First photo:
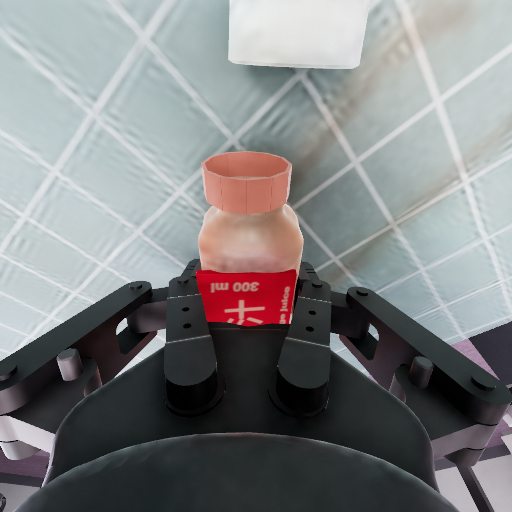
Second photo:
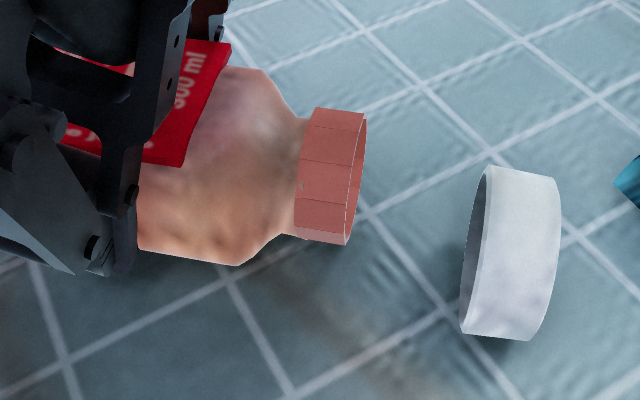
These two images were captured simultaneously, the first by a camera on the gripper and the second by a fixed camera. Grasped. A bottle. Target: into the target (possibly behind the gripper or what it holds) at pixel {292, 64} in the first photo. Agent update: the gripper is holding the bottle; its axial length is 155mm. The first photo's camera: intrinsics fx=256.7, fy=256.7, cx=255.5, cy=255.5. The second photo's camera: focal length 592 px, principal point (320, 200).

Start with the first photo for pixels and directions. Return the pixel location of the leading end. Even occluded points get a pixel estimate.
(246, 163)

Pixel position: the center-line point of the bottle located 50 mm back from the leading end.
(246, 261)

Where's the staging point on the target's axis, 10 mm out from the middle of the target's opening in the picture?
(289, 99)

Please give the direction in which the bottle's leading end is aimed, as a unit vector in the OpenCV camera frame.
[0.02, -0.79, -0.61]

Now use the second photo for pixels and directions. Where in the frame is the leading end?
(356, 179)

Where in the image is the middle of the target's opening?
(472, 248)

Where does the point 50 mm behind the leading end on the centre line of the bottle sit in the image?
(182, 152)

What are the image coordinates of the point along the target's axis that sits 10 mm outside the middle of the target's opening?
(432, 241)

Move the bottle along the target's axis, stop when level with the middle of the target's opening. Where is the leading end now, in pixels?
(477, 196)

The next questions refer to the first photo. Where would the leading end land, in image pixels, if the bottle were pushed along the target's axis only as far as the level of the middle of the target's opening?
(247, 63)

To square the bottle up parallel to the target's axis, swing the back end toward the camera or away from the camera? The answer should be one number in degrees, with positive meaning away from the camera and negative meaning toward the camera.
1

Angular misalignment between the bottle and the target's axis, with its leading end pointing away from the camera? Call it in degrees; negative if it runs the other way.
1

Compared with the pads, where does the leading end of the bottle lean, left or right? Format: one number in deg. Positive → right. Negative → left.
-1

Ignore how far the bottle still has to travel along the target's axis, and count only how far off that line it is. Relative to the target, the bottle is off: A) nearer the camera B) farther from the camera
A

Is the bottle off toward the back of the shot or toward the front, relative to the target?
Toward the front

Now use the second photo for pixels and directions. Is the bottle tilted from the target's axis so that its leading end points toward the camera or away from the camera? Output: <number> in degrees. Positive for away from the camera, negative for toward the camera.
1

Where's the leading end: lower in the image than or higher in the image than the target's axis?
Higher

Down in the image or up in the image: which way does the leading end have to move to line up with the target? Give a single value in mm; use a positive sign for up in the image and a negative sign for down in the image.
-13.1
